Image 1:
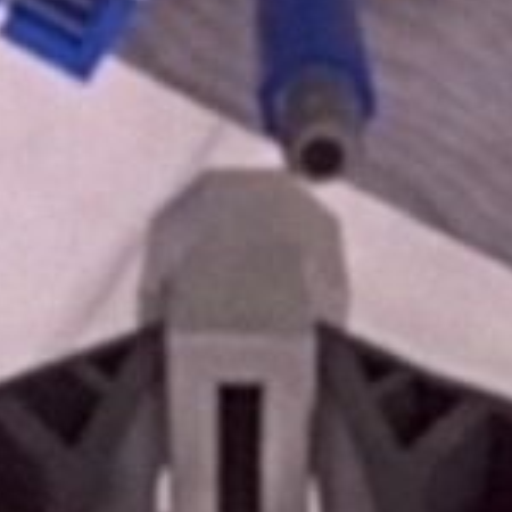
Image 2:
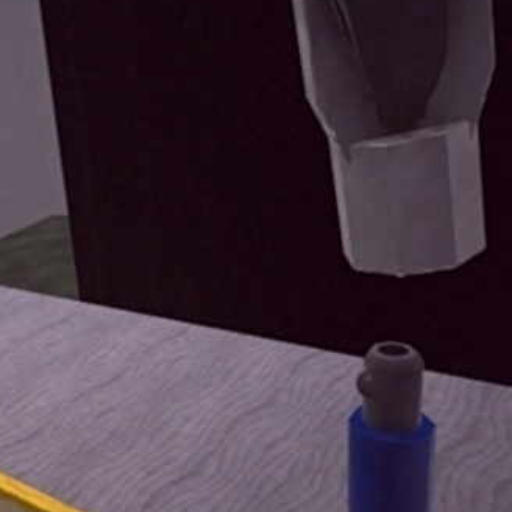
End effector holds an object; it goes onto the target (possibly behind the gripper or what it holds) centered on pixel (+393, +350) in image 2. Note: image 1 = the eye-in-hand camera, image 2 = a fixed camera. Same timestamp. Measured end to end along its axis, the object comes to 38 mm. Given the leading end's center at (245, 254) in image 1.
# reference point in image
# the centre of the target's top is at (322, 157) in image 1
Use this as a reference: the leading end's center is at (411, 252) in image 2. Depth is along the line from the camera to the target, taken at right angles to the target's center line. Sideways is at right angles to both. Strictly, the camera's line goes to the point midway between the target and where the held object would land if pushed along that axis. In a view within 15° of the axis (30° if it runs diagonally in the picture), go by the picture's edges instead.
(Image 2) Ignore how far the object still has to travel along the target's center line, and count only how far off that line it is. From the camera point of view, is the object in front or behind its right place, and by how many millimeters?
In front, 7 mm
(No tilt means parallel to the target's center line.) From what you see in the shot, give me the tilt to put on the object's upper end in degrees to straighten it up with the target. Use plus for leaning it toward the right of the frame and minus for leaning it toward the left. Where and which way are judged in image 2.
6°
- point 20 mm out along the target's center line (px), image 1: (331, 257)
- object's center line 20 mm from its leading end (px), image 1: (242, 356)
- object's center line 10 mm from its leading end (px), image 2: (404, 184)
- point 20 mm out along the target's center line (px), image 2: (396, 230)
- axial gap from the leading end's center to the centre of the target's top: 19 mm
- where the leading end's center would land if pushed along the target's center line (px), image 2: (406, 372)
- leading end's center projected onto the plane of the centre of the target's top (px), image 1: (245, 158)
